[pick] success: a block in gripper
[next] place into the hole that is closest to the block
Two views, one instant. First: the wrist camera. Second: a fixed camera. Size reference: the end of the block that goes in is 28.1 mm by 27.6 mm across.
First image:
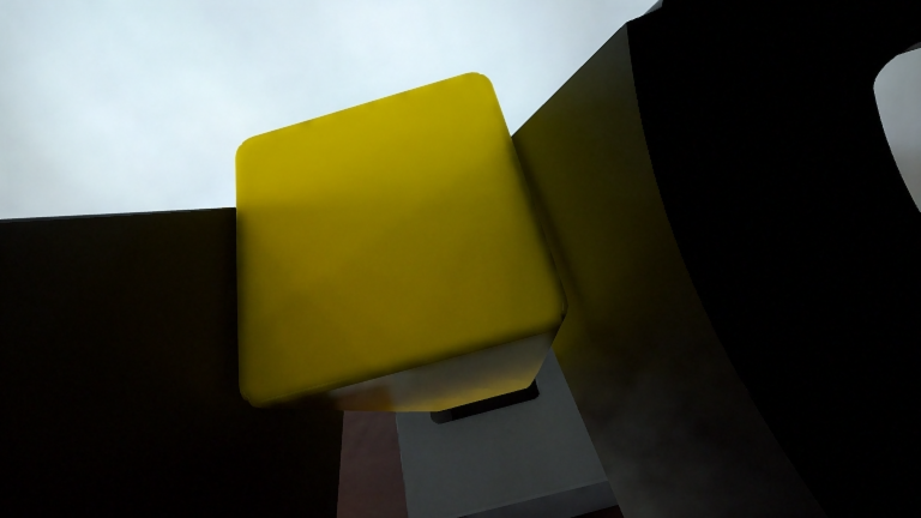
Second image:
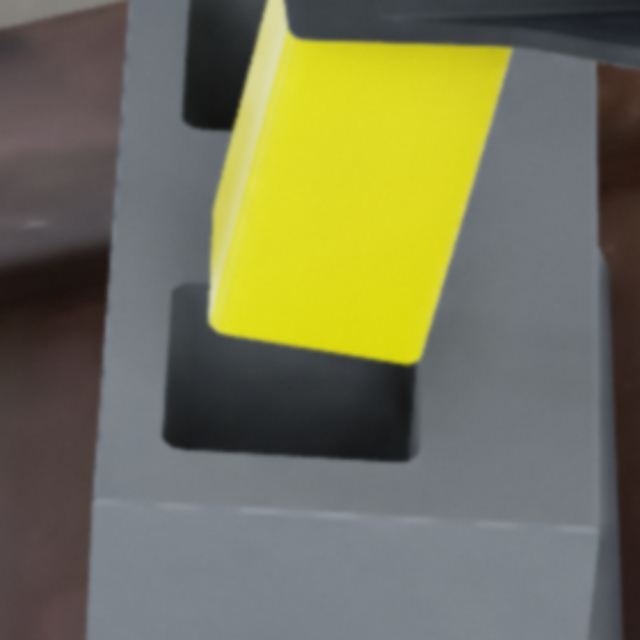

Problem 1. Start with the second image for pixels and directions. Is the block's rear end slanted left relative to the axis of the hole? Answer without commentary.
No

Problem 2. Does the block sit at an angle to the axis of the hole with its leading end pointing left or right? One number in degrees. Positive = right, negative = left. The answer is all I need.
-8

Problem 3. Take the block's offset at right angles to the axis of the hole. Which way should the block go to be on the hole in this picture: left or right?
left

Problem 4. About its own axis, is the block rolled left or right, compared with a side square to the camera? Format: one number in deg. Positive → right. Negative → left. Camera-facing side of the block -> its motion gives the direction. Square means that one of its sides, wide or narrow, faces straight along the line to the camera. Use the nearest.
8

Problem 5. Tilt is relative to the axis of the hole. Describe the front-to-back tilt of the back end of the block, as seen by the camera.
Leaning away from the camera

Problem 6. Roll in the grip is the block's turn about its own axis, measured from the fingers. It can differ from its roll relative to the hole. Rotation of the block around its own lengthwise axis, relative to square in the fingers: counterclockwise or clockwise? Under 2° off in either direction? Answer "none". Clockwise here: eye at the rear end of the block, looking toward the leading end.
none

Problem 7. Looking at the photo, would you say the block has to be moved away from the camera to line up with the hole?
No

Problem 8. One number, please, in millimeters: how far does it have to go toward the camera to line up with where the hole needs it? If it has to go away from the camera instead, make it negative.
+0.8 mm
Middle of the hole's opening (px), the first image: (474, 355)
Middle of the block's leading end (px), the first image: (469, 347)
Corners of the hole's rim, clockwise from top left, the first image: (414, 320), (511, 292), (543, 397), (432, 426)
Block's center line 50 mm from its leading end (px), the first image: (437, 297)
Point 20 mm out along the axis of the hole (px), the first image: (461, 335)
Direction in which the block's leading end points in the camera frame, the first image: [0.12, 0.35, 0.93]
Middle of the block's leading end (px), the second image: (315, 284)
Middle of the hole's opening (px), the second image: (293, 371)
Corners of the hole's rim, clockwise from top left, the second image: (171, 281), (422, 296), (419, 463), (160, 448)
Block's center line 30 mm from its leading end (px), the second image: (362, 102)
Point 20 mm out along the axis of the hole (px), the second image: (301, 255)
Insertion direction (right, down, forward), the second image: [-0.06, 0.74, 0.67]
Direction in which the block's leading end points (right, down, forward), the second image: [-0.20, 0.75, 0.63]
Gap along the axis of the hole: 14.4 mm
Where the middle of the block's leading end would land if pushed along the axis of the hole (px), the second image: (309, 368)
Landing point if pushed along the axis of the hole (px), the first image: (478, 361)
